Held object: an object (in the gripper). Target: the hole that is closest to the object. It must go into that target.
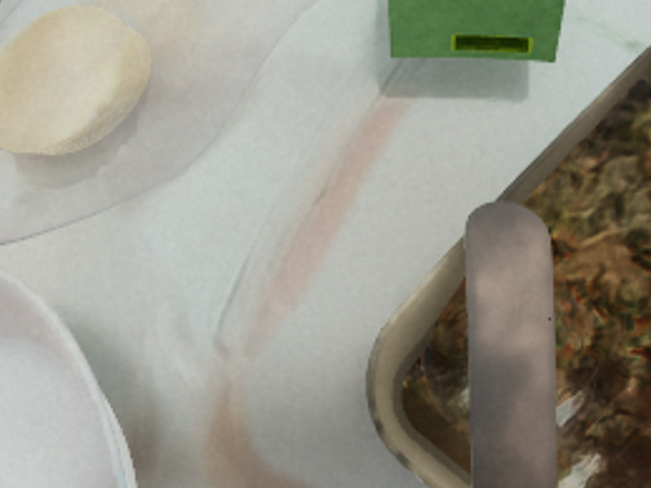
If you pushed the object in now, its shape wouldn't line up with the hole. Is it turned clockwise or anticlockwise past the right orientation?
It's turned clockwise past it.
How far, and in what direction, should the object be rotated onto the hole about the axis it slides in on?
7 degrees counterclockwise
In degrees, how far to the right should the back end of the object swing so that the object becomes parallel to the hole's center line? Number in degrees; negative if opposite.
4
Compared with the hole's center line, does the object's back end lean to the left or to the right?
left
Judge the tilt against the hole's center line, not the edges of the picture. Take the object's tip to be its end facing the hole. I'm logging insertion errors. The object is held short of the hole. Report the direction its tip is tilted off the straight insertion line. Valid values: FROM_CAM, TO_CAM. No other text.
TO_CAM
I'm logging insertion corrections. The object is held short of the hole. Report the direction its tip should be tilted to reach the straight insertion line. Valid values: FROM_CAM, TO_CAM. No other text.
FROM_CAM
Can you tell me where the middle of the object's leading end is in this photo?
[506, 202]
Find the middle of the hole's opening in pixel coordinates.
[491, 43]
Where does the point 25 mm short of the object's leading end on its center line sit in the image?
[510, 284]
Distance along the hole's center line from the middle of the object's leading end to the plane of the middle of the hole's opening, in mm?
85.1 mm
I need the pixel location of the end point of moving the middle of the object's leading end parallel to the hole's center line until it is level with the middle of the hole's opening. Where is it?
[485, 51]
